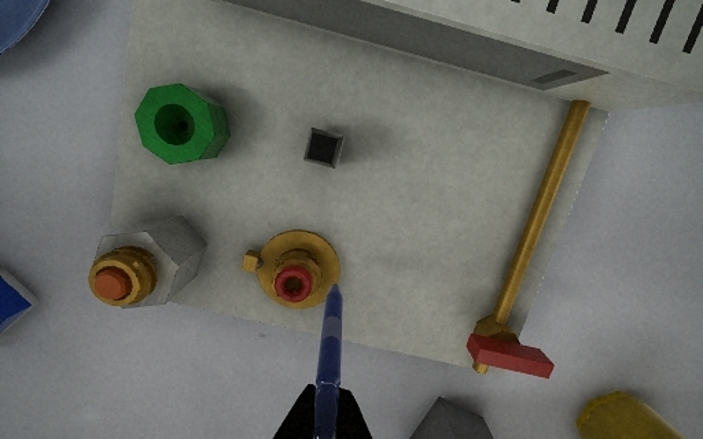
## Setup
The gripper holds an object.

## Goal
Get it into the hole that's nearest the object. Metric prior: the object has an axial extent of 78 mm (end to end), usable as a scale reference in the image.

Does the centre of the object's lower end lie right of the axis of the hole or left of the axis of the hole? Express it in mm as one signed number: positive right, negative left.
19

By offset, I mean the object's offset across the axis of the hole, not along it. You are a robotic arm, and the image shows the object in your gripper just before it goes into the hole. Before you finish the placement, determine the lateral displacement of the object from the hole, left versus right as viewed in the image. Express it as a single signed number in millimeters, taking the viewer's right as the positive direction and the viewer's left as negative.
+19 mm

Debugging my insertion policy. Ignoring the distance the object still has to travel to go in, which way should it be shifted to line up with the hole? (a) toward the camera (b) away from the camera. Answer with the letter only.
b

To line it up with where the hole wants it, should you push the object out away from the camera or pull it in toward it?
Push out

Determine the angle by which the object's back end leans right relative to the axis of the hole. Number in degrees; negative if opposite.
1

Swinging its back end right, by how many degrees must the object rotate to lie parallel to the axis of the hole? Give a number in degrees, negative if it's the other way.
-1

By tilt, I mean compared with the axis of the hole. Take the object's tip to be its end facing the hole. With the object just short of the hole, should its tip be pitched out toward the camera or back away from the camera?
Back away from the camera
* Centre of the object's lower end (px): [335, 286]
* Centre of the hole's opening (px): [292, 286]
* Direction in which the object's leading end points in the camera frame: [-0.01, -0.33, 0.95]
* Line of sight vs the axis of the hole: 26 degrees
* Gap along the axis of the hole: 2 mm
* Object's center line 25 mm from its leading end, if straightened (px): [332, 312]
